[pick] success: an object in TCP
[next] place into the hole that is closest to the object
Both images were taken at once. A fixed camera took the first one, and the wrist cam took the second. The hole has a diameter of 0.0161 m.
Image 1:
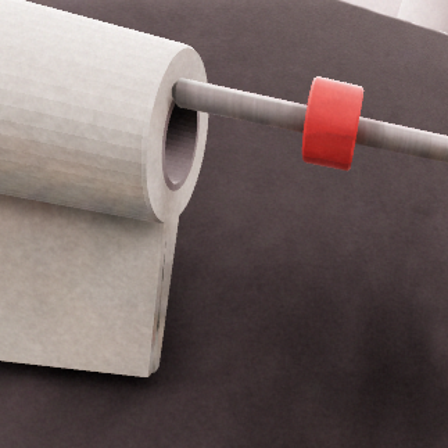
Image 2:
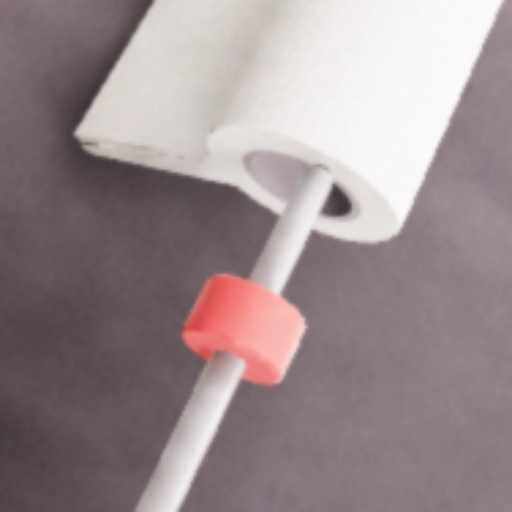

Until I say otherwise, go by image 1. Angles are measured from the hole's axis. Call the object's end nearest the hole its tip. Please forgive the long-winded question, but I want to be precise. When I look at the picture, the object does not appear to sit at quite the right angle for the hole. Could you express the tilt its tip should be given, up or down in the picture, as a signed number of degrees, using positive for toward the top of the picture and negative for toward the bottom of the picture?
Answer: +2°
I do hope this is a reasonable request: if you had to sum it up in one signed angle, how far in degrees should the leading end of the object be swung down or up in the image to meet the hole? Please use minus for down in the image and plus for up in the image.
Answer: +2°
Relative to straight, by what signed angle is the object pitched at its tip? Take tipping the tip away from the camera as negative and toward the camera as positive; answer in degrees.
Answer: -2°
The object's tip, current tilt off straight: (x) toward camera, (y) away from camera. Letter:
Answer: y
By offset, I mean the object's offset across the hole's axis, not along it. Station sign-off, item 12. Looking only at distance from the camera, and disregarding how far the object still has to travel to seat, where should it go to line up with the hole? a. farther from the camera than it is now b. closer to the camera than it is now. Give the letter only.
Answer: a
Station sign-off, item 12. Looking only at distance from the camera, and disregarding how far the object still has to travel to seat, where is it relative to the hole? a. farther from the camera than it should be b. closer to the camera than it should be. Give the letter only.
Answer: b
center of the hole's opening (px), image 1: (182, 138)
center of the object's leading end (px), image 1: (175, 91)
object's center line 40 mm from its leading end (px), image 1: (419, 143)
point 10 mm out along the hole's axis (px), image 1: (240, 151)
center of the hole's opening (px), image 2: (301, 186)
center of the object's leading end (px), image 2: (321, 168)
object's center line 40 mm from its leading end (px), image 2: (191, 439)
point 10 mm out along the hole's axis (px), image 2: (271, 245)
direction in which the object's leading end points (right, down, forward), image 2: [0.41, -0.79, 0.46]
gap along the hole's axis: 0.3 mm
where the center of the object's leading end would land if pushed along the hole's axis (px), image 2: (322, 167)
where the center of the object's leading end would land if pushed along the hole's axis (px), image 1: (172, 91)
